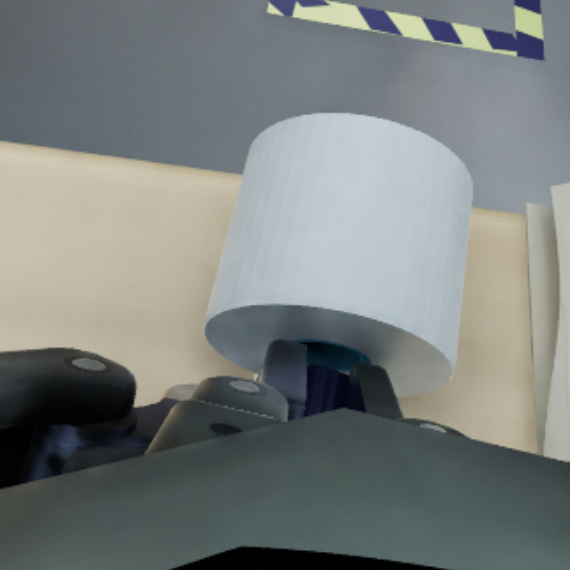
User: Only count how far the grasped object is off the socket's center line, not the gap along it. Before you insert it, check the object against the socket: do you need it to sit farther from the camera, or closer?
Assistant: Closer

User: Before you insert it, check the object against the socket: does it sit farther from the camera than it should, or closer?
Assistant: Farther
